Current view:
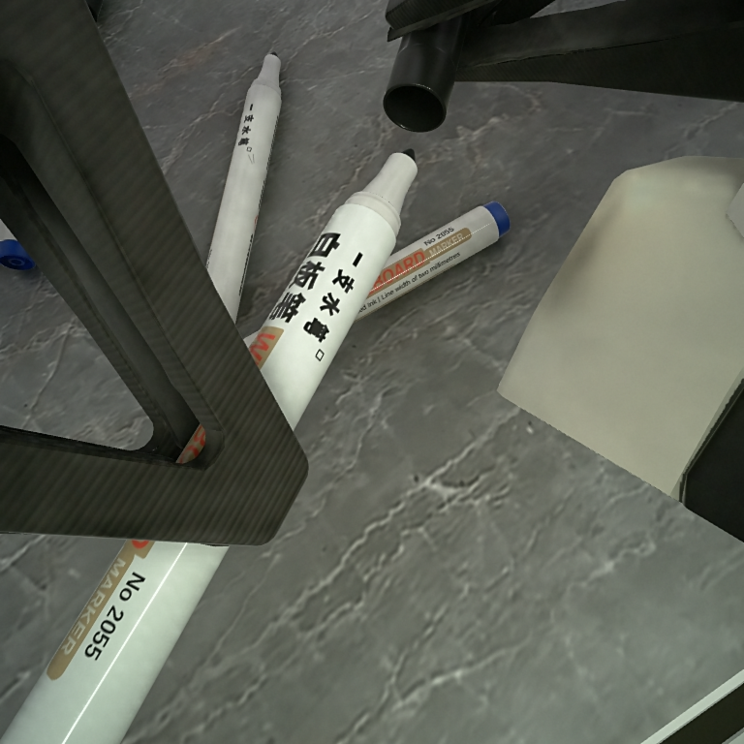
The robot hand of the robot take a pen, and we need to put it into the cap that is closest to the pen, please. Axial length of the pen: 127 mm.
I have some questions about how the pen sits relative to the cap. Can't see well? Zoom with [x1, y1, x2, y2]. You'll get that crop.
[300, 50, 550, 300]
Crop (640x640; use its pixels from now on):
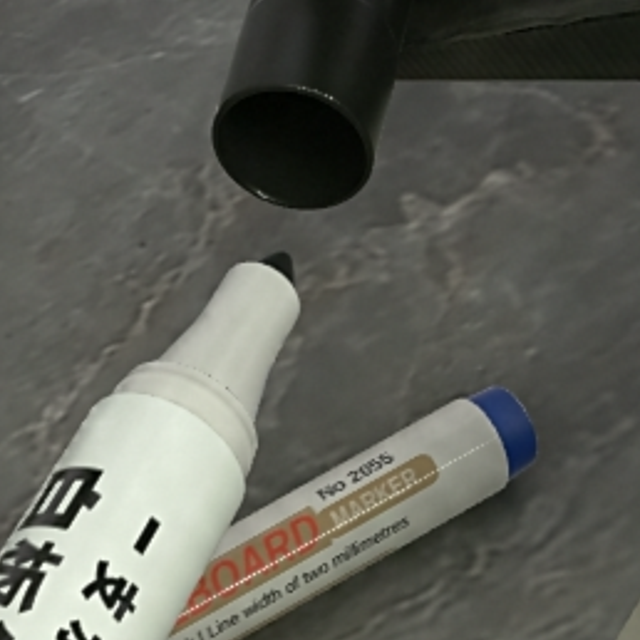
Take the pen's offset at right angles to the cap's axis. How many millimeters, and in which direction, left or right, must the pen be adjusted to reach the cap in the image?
2 mm, left
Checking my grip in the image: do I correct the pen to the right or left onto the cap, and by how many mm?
Left, 2 mm
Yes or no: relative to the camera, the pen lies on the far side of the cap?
Yes
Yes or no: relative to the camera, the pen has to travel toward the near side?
Yes
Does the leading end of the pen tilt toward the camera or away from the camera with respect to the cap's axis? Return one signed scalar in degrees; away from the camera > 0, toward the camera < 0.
7.4
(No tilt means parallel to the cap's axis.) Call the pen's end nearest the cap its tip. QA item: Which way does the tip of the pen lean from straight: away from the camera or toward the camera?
The tip leans 7.4° away from the camera.
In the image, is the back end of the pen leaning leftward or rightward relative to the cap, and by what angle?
Leftward, 12.0°
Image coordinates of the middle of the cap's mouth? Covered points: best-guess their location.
(291, 151)
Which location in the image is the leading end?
(285, 256)
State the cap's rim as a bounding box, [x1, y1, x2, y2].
[221, 93, 362, 204]
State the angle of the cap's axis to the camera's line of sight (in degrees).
49.2°
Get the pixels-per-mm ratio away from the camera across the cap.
8.6
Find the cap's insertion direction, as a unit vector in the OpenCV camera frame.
[0.24, -0.93, 0.26]
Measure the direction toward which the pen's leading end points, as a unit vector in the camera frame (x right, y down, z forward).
[0.42, -0.82, 0.38]
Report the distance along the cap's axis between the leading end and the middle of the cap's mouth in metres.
0.008 m
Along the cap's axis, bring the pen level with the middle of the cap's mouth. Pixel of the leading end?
(307, 176)
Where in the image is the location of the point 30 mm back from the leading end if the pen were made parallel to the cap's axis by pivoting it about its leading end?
(200, 570)
